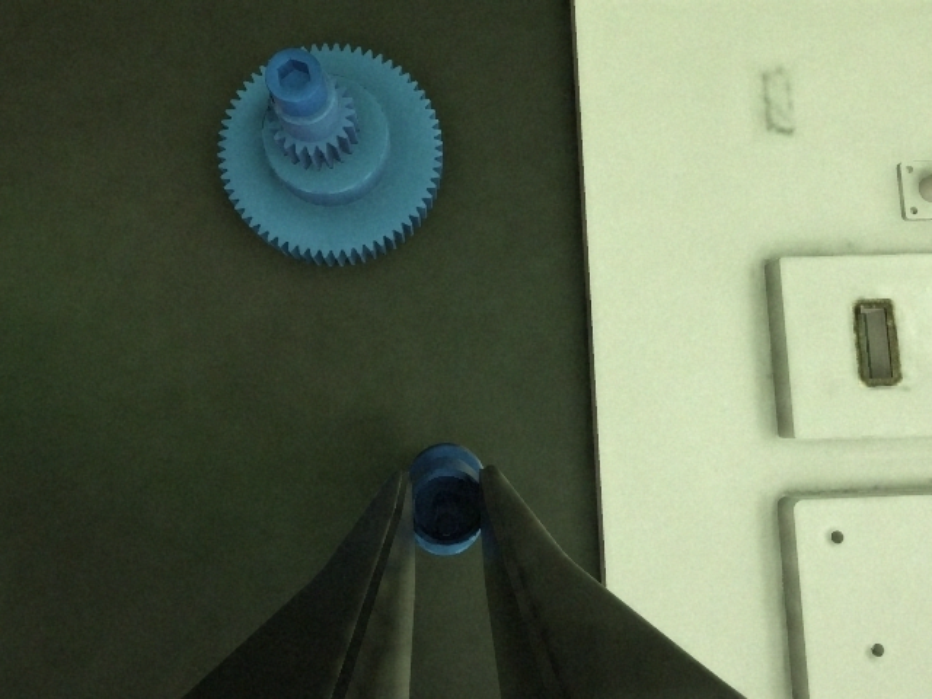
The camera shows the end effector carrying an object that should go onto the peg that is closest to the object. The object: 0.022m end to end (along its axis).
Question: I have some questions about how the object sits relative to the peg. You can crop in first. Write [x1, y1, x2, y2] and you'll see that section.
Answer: [310, 350, 630, 670]
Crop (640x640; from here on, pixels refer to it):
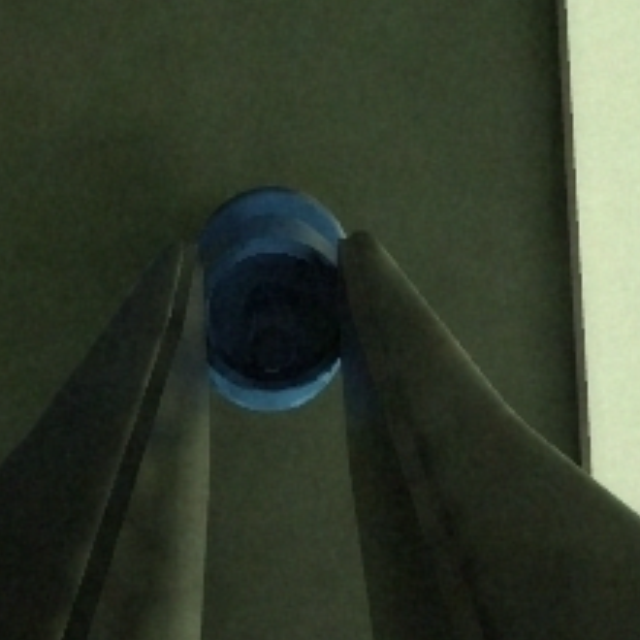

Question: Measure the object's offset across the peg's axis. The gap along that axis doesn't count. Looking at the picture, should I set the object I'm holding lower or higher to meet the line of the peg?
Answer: lower

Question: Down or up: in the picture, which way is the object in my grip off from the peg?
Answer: up

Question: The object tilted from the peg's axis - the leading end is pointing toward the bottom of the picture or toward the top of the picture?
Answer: Up

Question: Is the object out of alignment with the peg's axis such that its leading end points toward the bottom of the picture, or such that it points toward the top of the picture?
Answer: Up

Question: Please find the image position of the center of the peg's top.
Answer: (269, 332)

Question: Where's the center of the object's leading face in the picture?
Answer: (271, 260)

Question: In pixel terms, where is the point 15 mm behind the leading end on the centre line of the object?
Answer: (272, 317)

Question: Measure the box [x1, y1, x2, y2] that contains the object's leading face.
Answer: [193, 184, 349, 335]

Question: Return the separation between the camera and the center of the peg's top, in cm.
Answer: 14.4 cm

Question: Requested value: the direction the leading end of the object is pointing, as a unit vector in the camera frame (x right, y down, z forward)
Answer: [-0.03, -0.12, 0.99]

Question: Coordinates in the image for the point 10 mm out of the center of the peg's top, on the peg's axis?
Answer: (270, 346)

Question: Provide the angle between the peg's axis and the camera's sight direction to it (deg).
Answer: 8 degrees

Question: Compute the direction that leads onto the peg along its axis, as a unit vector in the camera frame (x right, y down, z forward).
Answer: [-0.04, 0.11, 0.99]

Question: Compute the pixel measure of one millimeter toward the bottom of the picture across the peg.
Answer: 9.9

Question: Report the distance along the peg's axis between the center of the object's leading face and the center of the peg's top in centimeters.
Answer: Can't tell exactly when looking along the axis: roughly 0.90 to 2.40 cm. A side view would help.

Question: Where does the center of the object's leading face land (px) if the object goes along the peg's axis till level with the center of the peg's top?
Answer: (269, 247)
